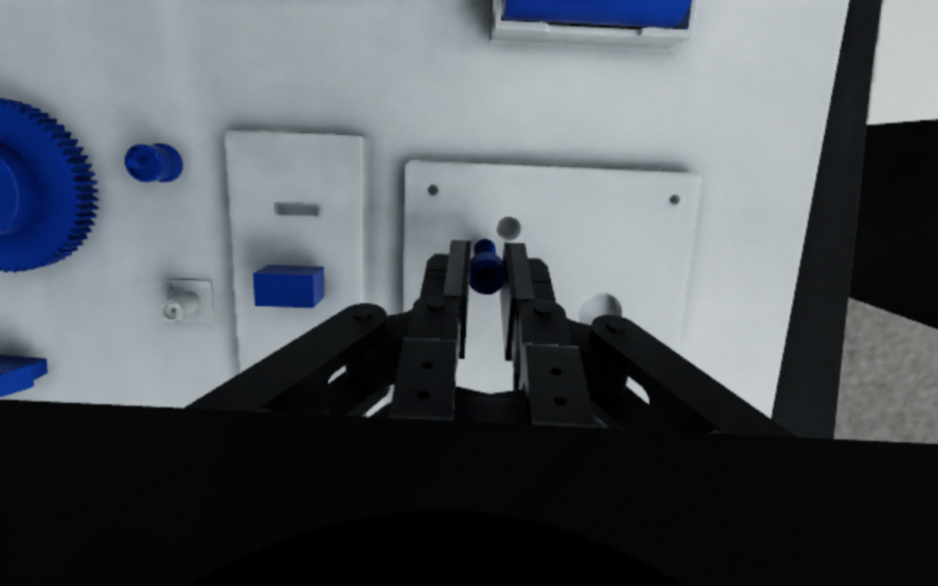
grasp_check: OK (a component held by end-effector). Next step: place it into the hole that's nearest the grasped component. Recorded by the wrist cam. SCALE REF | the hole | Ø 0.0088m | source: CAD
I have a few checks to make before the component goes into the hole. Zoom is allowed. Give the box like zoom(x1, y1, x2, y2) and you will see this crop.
zoom(410, 180, 560, 330)
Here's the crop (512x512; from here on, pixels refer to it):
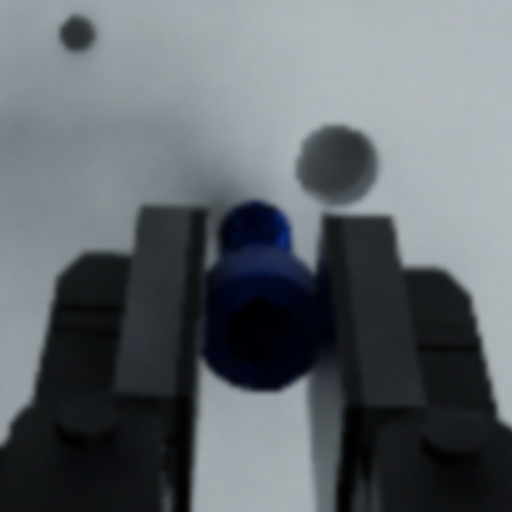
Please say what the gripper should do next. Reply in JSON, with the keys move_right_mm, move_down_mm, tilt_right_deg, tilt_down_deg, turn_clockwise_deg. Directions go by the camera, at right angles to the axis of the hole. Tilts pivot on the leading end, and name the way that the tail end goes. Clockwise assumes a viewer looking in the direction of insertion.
{"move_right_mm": 9.2, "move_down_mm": -7.2, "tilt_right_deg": 1, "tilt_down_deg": -10, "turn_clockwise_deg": 0}
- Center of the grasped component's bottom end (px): (254, 235)
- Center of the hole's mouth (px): (337, 165)
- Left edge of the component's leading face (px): (217, 235)
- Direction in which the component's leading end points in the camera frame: [0.00, -0.41, 0.91]
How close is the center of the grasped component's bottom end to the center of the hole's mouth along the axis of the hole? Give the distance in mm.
Unclear from nearly end-on: roughly 0 to 18 mm. A side view would settle it.
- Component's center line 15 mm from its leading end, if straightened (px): (261, 259)
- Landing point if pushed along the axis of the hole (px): (253, 230)
